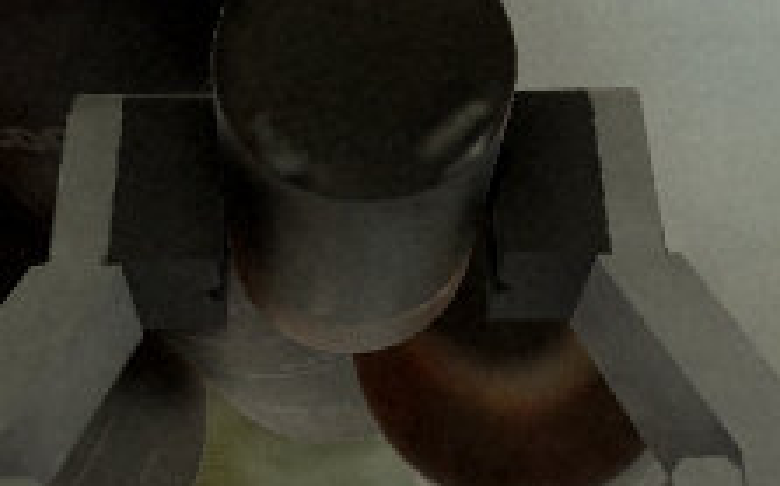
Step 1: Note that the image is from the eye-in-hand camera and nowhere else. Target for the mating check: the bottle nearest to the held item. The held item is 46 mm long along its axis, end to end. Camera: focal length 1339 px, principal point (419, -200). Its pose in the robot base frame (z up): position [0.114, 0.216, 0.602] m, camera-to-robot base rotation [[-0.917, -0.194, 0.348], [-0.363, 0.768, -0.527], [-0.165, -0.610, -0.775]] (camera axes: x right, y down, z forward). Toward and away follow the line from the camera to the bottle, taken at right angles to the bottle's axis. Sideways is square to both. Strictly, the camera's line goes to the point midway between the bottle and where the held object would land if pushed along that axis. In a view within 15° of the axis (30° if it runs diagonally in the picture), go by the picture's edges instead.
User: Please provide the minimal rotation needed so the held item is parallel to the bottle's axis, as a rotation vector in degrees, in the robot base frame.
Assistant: [-4, 13, 0]
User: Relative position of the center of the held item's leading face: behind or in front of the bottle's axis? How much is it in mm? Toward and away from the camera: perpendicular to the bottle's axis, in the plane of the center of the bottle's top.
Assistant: 8.8 mm behind
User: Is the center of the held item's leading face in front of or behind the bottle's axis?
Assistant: behind
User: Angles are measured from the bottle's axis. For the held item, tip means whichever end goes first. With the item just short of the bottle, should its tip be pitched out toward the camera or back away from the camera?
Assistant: Out toward the camera
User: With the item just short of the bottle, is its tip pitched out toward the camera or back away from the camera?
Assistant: Back away from the camera
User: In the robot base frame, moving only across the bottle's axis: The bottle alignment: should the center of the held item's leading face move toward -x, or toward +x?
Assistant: -x
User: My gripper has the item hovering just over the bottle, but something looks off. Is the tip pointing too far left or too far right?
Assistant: Too far left.
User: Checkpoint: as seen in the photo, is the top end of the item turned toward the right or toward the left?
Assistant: right
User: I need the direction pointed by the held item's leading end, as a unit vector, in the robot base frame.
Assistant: [0.22, 0.07, -0.97]
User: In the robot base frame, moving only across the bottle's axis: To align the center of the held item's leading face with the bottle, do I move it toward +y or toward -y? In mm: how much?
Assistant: 3.5 mm -y
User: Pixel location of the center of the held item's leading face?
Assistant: (351, 231)
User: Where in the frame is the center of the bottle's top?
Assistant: (508, 300)
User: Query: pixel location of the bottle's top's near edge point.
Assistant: (561, 406)
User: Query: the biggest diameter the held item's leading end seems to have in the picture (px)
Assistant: 240
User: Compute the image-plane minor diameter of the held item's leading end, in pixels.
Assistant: 235
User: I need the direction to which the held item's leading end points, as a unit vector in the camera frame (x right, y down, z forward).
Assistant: [-0.07, 0.60, 0.79]
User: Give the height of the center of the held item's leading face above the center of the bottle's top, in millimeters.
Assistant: 19.1
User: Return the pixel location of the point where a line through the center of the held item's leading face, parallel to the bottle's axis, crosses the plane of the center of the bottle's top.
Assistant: (382, 286)
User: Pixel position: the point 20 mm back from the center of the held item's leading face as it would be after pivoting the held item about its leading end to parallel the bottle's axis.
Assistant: (311, 161)
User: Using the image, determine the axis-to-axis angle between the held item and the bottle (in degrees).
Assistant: 13
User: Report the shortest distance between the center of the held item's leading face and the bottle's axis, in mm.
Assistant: 16.0
